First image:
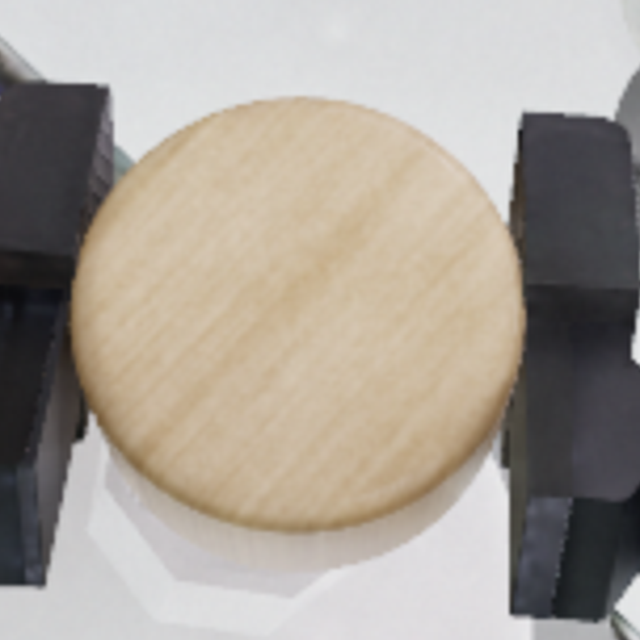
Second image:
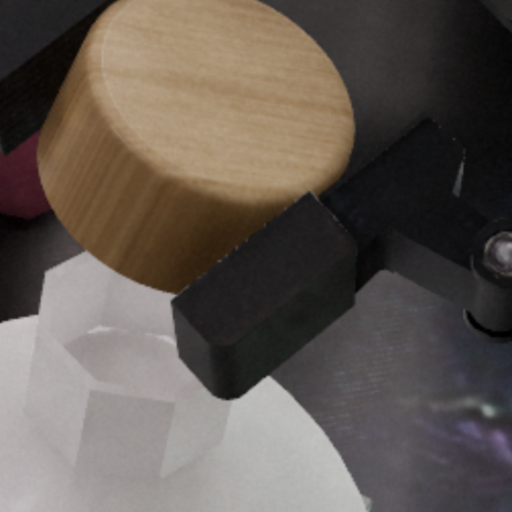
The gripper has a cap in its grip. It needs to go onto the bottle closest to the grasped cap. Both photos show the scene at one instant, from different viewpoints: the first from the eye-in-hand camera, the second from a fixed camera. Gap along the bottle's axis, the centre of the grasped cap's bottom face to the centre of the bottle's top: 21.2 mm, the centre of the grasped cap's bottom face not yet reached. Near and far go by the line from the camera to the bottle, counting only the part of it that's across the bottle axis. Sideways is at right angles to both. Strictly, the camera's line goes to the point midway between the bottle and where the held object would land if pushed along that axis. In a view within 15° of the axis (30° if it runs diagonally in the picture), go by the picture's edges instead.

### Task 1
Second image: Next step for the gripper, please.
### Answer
Swing the cap's rear end 12° left and 2° to the far side, pivoting on its leading end. Then push it straight on.
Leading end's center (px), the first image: (300, 366)
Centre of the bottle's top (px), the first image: (252, 452)
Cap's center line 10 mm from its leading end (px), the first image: (299, 328)
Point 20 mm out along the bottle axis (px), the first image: (296, 369)
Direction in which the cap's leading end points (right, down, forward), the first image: [-0.03, 0.36, 0.93]
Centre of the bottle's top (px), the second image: (142, 318)
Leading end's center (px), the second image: (170, 185)
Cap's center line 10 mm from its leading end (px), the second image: (202, 126)
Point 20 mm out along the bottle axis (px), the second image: (167, 194)
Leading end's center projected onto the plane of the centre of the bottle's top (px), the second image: (143, 317)
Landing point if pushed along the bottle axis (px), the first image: (252, 455)
